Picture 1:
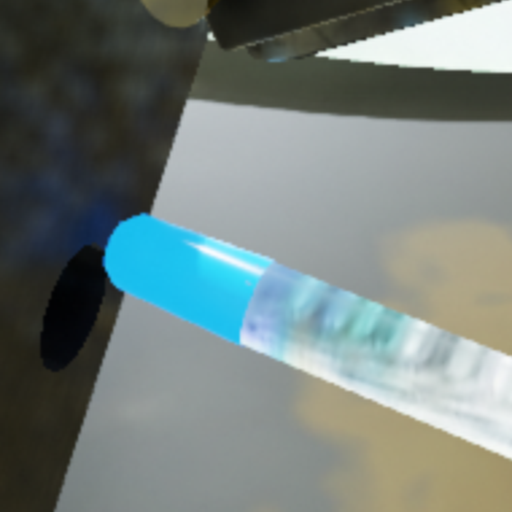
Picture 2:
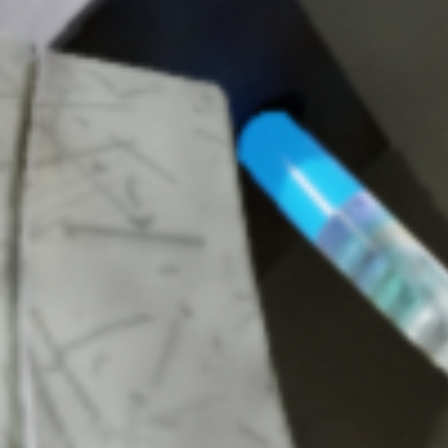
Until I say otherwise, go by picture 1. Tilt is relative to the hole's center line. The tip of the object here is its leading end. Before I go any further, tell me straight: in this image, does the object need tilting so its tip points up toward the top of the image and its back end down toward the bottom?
No
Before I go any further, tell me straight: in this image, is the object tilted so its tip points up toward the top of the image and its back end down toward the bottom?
Yes
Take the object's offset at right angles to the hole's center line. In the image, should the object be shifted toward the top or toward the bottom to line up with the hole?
Toward the bottom
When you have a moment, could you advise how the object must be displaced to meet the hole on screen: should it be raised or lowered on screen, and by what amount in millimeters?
Lowered, 7.0 mm
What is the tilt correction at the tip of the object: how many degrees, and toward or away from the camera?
2.7° away from the camera
